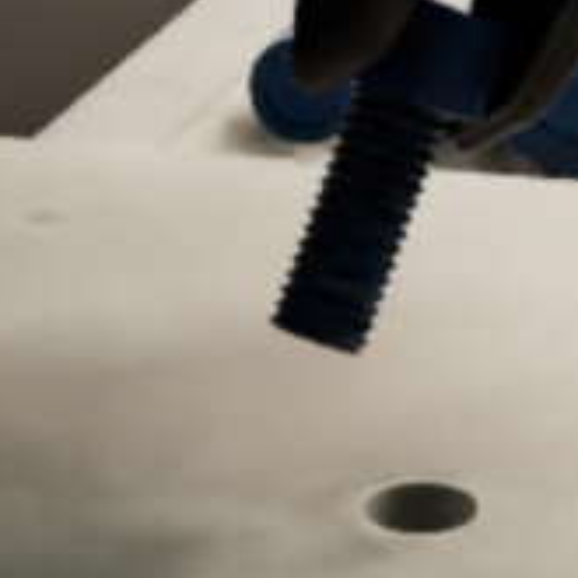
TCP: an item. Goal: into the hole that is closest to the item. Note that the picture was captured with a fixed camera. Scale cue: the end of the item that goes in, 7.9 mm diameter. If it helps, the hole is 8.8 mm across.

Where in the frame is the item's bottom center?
(316, 338)
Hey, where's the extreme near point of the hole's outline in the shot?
(421, 532)
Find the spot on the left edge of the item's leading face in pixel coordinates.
(266, 321)
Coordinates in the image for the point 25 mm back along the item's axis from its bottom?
(426, 37)
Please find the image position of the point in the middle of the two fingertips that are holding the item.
(425, 103)
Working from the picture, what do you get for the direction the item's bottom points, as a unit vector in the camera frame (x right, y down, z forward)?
[-0.34, 0.94, 0.00]
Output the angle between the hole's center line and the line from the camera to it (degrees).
64°
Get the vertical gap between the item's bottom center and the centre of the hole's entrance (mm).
14.5 mm
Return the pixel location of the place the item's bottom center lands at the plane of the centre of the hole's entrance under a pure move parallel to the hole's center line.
(316, 506)
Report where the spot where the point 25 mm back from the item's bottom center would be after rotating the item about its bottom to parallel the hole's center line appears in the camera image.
(314, 28)
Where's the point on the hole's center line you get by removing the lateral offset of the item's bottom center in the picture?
(422, 339)
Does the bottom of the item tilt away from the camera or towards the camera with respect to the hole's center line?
towards
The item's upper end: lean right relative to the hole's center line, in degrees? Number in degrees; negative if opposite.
20
